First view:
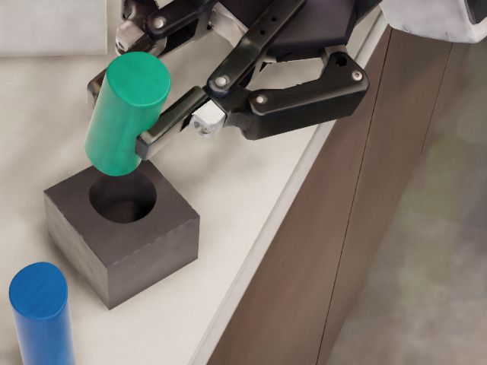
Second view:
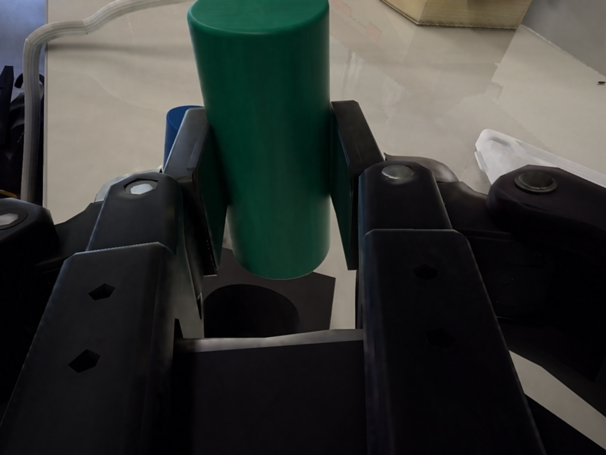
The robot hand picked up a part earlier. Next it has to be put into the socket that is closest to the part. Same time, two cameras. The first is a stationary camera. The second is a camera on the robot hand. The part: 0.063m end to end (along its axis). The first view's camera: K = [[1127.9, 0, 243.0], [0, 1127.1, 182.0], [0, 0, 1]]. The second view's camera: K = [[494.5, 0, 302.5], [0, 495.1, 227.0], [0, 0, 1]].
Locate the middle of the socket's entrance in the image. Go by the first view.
(123, 195)

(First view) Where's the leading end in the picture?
(113, 150)

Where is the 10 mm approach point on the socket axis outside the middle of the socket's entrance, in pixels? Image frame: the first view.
(122, 183)

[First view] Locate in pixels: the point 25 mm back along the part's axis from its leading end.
(123, 123)

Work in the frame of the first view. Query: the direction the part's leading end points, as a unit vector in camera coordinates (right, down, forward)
[-0.27, 0.46, 0.85]

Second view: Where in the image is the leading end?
(282, 243)

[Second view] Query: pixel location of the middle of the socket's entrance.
(250, 322)

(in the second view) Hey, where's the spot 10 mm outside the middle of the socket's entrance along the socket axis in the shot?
(256, 302)

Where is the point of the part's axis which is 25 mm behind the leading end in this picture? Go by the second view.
(275, 168)

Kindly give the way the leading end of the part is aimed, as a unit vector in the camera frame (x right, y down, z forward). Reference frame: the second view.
[0.04, 0.74, 0.67]

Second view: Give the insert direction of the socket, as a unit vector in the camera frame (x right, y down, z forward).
[-0.23, 0.74, 0.64]

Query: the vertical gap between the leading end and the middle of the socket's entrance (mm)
33.4

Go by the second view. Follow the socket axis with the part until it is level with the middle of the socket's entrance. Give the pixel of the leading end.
(261, 318)

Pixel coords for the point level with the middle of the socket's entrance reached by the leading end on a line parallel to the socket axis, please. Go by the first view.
(115, 194)

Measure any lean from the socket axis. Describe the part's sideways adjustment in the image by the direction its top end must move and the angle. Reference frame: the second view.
Right, 15°

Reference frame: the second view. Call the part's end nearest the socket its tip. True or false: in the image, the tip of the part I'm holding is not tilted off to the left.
True

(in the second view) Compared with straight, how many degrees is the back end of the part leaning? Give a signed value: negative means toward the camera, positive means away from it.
-4°

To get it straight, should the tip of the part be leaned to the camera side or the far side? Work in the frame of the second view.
Lean it 4° to the camera side.

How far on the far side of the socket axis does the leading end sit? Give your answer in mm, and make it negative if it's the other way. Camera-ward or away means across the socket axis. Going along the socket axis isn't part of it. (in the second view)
2.5

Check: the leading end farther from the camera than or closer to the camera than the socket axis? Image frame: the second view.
Farther

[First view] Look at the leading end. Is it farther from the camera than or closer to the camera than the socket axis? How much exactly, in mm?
1.1 mm farther

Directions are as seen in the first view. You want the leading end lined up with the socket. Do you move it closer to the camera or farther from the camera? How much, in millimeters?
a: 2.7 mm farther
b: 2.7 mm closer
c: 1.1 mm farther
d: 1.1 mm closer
d

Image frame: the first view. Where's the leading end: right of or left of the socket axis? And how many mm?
3.7 mm left

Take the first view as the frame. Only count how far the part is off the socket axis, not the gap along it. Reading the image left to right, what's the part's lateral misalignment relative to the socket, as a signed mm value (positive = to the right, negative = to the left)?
-3.7 mm
